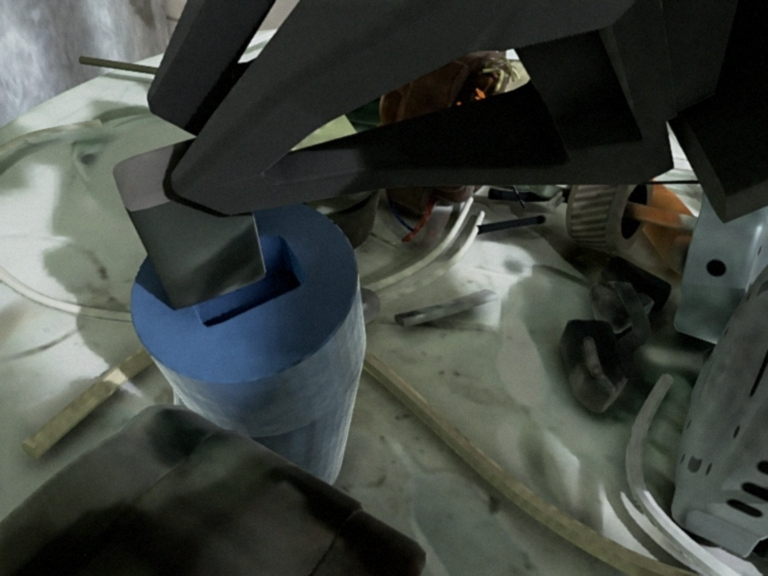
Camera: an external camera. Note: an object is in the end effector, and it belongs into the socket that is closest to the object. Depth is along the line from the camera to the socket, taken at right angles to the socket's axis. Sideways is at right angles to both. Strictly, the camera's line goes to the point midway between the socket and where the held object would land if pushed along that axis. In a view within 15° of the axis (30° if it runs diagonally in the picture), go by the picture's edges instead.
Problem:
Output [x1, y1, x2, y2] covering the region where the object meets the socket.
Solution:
[70, 110, 340, 380]
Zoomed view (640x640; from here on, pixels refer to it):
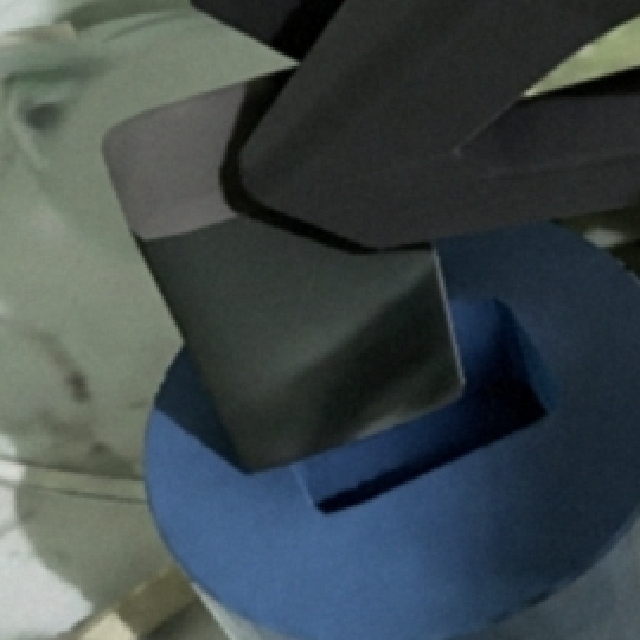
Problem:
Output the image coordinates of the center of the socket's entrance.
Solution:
(413, 400)
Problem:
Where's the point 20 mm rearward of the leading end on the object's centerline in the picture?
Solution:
(299, 266)
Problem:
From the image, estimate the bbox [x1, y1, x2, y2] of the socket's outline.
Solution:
[257, 289, 571, 524]
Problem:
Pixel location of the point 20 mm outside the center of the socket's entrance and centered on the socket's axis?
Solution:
(363, 267)
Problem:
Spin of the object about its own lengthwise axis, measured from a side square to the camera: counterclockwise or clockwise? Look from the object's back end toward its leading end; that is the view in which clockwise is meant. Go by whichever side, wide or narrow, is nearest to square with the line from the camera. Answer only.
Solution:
counterclockwise
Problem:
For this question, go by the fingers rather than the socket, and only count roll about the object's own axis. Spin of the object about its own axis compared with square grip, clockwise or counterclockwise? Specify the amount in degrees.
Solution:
counterclockwise, 10°
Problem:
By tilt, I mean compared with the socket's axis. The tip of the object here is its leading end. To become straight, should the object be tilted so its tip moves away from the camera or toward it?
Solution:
It should be tilted so its tip moves toward the camera.
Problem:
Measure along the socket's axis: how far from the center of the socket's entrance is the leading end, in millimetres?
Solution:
1.9 mm
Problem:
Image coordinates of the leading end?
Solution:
(343, 393)
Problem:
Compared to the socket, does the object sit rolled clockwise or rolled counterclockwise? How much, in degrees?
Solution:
clockwise, 3°
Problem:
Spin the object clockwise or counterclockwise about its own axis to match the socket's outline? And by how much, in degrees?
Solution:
counterclockwise, 3°
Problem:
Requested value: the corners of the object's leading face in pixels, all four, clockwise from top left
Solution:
(213, 382), (427, 307), (473, 404), (251, 487)
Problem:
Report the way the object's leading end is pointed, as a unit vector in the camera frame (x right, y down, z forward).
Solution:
[-0.04, 0.53, 0.84]
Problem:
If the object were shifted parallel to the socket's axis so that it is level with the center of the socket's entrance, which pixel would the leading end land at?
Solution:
(348, 404)
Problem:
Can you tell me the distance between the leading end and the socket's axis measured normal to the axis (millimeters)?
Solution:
6.5 mm
